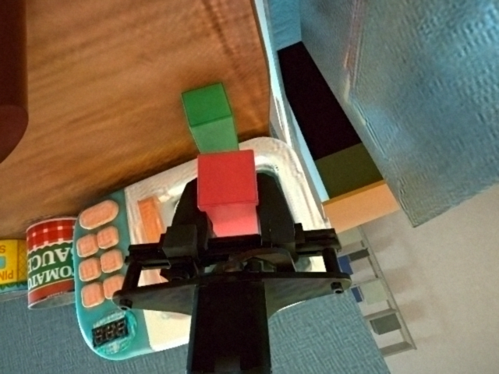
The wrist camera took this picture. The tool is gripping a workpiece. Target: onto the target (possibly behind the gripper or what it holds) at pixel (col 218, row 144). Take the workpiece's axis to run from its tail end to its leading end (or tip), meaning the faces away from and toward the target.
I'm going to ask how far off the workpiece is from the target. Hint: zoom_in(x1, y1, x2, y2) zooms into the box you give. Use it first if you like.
zoom_in(100, 0, 380, 280)
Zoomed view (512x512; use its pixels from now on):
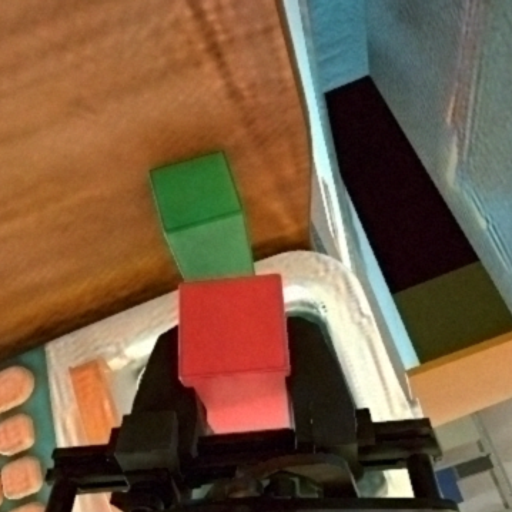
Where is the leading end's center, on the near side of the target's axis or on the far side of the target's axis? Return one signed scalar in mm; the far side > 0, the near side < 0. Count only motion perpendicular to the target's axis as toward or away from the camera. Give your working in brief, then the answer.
Leading end at [241, 321], target at [217, 265]
Gap along the axis ≈ 38.5 mm
Pushed straight on, it lands at [213, 228]
Its miss has a component of 36.3 px to the near side
Scale that way ≈ 1.43 px/mm
Offset = 36.3 / 1.43 = 25.4 mm
=> -25.4
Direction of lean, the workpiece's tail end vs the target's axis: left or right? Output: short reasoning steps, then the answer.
Leading end at [241, 321]
20 mm back along its center line: [244, 377]
If it were straight, that would be at [257, 376]
The difference has a component of 13.2 px left
At about 3.12 px/mm, that's 13.2 / 3.12 = 4.2 mm
Its tail end leans asin(4.2 / 20) = 12° that way, so its leading end points right
=> left
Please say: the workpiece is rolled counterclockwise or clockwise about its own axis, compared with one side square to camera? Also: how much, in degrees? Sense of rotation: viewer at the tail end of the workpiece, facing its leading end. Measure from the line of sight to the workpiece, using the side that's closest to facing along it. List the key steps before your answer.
Across its leading end, its midline runs from [197, 325] to [285, 317]
Square to the camera, that would run from [196, 324] to [285, 319]
So it's rolled about 5° counterclockwise
=> counterclockwise, 5°
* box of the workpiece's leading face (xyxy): [177, 271, 288, 358]
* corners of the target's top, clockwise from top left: [162, 233], [245, 210], [259, 289], [195, 308]
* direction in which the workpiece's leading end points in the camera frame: [-0.07, -0.91, 0.40]
